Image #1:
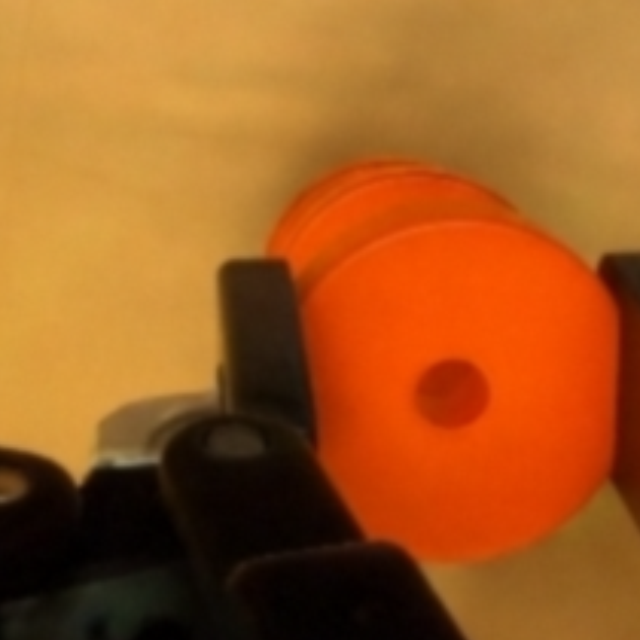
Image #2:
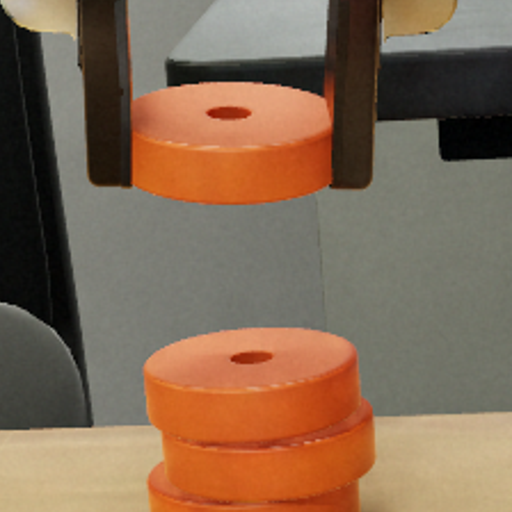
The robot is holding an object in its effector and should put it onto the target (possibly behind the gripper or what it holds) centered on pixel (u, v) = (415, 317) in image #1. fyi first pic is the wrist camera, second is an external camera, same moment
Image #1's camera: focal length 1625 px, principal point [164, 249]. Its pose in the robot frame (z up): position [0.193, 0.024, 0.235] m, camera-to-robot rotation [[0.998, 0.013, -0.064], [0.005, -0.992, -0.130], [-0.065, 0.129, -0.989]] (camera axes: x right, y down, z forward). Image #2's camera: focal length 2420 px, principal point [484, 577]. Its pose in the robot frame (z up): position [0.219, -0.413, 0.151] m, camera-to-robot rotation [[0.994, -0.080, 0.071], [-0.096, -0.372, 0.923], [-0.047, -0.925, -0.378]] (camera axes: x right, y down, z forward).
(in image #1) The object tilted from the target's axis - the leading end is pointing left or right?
left
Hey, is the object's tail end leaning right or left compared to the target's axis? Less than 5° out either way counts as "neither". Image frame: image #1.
neither
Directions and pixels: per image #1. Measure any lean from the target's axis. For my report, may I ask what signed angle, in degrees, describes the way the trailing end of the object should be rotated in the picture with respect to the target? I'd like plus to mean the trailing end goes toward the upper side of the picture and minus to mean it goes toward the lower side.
+6°
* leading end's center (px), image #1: [438, 365]
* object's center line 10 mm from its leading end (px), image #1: [455, 395]
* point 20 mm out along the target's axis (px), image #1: [431, 347]
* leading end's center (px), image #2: [231, 171]
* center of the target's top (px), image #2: [250, 356]
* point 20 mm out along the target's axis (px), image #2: [240, 243]
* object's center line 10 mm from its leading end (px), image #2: [230, 114]
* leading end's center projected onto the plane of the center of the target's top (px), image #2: [248, 356]
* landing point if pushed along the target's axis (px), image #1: [412, 314]
